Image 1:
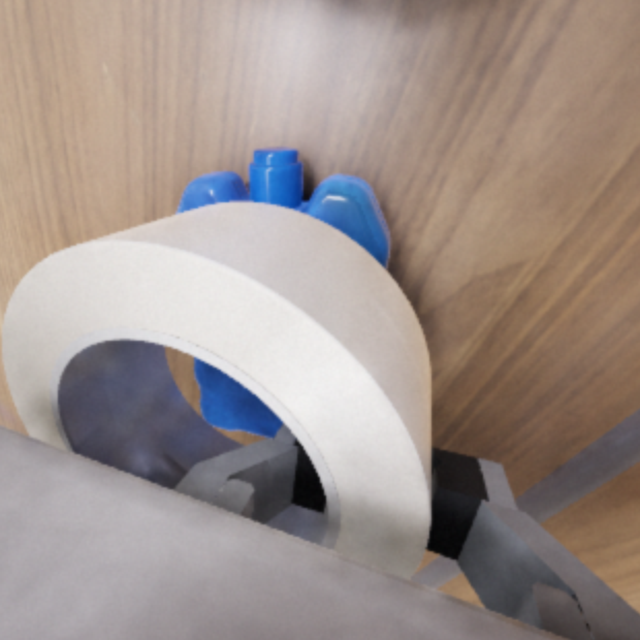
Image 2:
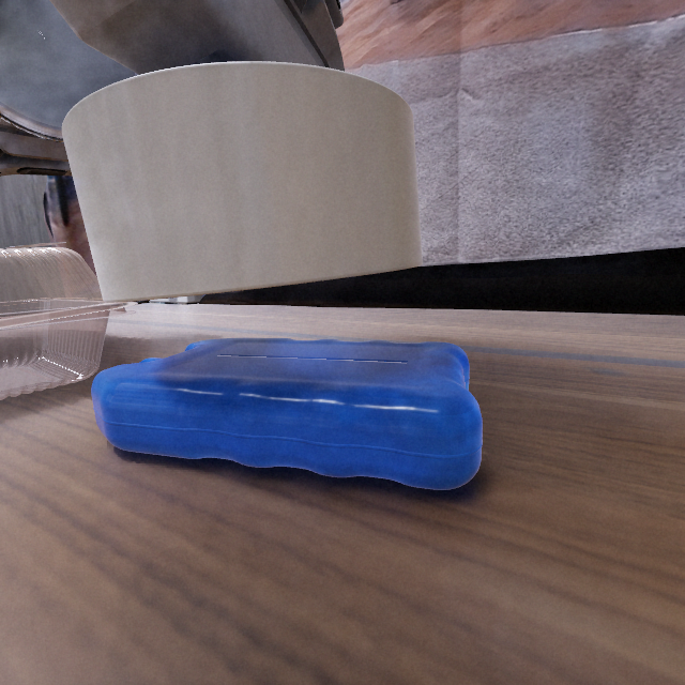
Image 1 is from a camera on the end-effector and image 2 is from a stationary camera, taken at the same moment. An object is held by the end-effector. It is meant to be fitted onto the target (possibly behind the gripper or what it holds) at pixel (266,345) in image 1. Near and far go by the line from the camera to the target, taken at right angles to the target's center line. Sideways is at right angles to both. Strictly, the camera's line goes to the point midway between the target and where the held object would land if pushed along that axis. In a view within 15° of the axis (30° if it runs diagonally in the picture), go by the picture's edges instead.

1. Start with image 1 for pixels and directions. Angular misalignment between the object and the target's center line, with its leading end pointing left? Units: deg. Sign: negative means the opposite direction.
-4
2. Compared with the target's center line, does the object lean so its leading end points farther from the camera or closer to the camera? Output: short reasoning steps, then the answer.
If it were straight, the object would be seen about 43° from end-on
It's seen about 41° from end-on
Its back end leans 43 - 41 = 2° closer to the camera, so its leading end points farther from the camera
Answer: Farther
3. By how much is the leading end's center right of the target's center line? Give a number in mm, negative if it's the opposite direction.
+1.7
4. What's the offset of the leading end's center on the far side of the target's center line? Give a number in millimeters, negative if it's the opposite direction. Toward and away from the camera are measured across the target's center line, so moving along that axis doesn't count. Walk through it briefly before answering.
Image 1: leading end at (254, 373), target at (266, 345)
Image 2: leading end at (273, 280), target at (290, 356)
Let g be the gap along the axis, d the offset away from image 1's camera, and s the offset to the right in image 1
s ≈ 1.7 mm
In image 1 it looks 10.8 mm out along the axis: 0.62 g + 0.78 d - 0.01 s = 10.8
In image 2 it looks 30.3 mm out along the axis: 0.97 g - 0.17 d + 0.14 s = 30.3
Solving: g = 29.3 mm, d = -9.5 mm
Answer: -9.5
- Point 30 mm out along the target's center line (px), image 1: (240, 387)
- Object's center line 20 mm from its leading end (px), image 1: (229, 405)
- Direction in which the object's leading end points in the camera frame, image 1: [0.38, -0.48, 0.79]
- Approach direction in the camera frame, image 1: [0.34, -0.55, 0.76]
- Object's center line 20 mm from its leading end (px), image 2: (266, 228)
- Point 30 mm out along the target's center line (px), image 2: (285, 278)
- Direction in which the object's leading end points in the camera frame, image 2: [0.11, 0.97, 0.21]
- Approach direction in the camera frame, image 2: [0.03, 0.98, 0.19]
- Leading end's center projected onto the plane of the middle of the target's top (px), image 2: (278, 352)
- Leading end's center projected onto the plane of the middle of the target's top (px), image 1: (278, 333)
